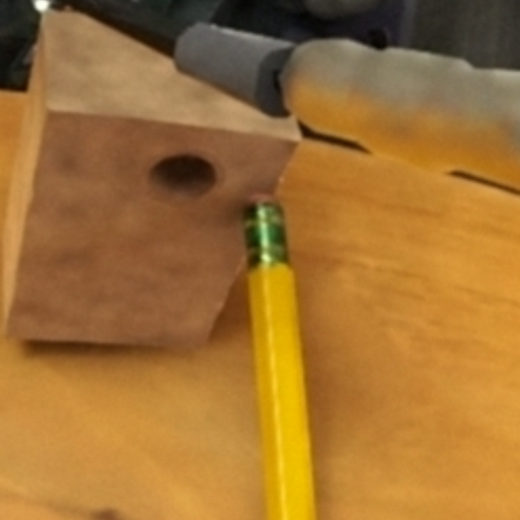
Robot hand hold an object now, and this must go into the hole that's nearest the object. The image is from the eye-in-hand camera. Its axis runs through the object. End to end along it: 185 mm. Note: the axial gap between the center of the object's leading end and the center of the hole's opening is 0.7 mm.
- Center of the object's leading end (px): [261, 196]
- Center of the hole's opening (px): [182, 178]
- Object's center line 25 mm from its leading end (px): [272, 301]
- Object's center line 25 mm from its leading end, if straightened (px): [281, 285]
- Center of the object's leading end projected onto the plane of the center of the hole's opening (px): [261, 193]
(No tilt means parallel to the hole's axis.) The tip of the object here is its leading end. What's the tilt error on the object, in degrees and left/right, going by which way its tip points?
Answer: 5° right
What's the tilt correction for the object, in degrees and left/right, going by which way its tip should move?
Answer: 5° left
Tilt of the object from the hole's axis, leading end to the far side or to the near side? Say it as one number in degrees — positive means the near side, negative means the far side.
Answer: +12
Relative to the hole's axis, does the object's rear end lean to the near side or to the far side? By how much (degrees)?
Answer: Far side, 12°
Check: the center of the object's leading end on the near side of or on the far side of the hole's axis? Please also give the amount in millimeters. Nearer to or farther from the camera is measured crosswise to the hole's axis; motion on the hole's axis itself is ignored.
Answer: Far side, 8.4 mm
